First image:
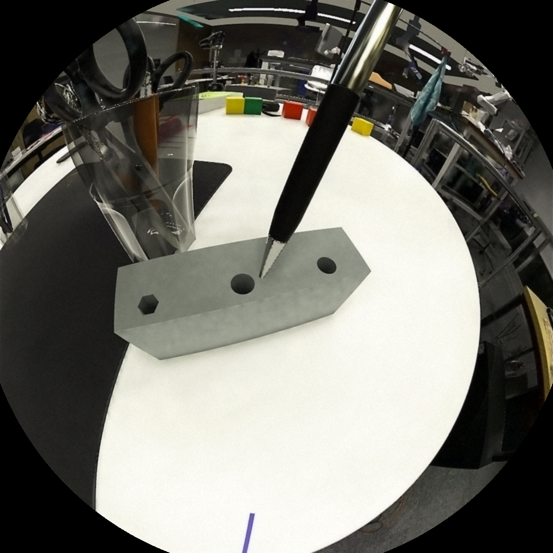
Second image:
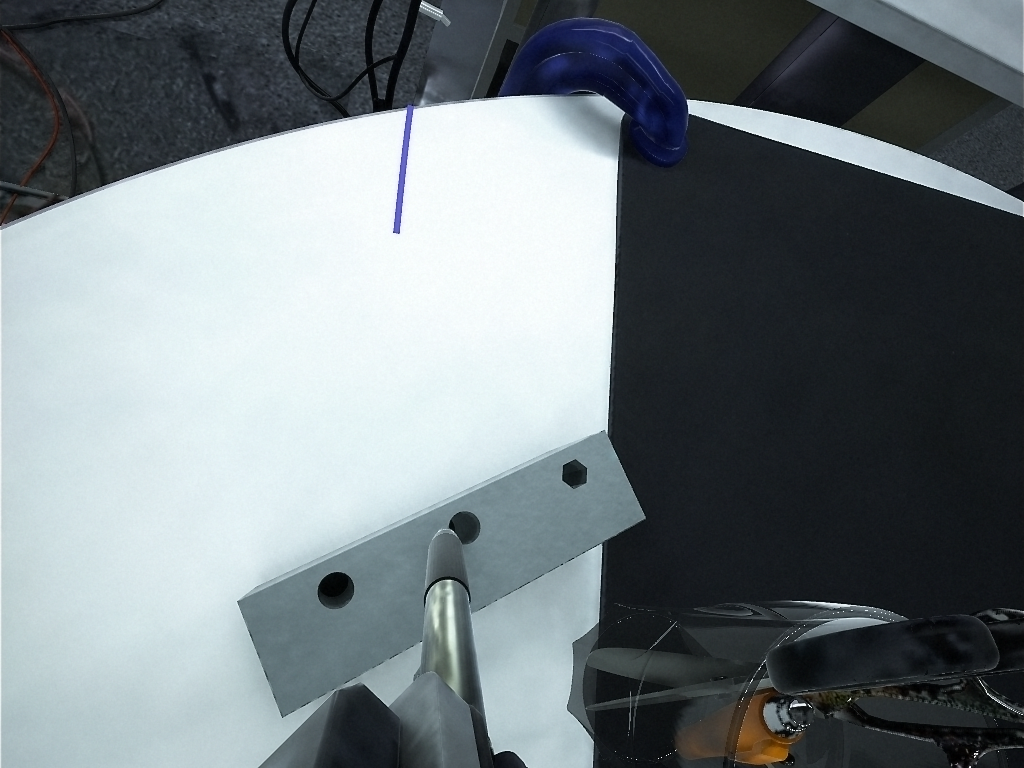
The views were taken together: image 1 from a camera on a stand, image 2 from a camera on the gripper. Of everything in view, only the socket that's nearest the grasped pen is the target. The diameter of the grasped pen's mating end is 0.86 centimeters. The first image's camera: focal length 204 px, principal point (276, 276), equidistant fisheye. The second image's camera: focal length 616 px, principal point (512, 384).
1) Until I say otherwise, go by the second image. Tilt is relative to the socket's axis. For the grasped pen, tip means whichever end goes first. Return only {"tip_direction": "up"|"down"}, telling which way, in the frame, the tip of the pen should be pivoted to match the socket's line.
{"tip_direction": "down"}

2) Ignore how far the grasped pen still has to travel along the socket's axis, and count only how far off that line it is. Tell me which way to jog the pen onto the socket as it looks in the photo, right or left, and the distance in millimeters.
Right, 7 millimeters

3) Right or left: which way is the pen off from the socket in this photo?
It's off to the left.

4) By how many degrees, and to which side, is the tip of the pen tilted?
10.0° to the right

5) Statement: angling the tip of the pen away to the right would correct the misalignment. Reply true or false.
false

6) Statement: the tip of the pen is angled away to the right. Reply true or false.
true
